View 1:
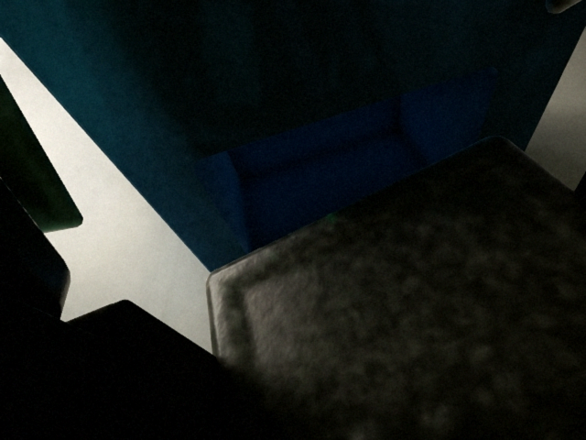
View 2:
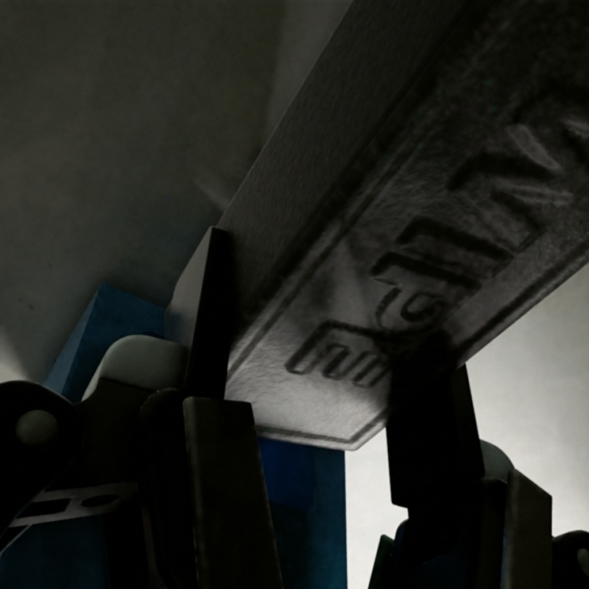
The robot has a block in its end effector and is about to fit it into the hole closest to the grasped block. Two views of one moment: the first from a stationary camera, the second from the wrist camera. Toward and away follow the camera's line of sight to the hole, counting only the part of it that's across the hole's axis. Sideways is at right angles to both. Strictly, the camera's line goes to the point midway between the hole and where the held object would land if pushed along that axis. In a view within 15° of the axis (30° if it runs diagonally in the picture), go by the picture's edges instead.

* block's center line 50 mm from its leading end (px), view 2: (379, 248)
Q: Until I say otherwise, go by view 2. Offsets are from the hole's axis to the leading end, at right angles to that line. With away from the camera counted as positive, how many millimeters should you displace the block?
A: -5.8 mm
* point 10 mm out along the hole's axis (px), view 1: (368, 223)
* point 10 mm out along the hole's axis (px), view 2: (246, 401)
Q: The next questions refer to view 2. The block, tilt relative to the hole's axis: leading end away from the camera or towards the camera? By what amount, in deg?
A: away, 1°
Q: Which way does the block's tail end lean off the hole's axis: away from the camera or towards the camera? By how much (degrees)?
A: towards, 1°
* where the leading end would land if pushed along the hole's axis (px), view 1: (340, 207)
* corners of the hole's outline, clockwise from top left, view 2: (143, 328), (315, 398), (313, 514), (109, 448)
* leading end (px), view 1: (359, 248)
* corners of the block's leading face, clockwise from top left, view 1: (199, 271), (498, 124), (476, 232), (278, 321)
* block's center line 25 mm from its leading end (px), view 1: (432, 391)
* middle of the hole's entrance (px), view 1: (349, 186)
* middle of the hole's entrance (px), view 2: (226, 419)
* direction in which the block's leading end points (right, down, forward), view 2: [-0.49, 0.61, 0.63]
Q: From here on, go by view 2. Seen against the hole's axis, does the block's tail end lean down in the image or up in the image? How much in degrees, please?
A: up, 4°
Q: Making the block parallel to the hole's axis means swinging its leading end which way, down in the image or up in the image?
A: up
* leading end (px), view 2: (260, 383)
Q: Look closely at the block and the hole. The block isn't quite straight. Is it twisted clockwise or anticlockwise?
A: anticlockwise
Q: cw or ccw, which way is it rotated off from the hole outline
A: ccw
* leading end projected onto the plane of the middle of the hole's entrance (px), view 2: (237, 404)
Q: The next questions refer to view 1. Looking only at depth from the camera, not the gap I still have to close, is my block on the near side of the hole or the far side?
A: It's on the far side.
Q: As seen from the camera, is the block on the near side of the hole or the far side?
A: far
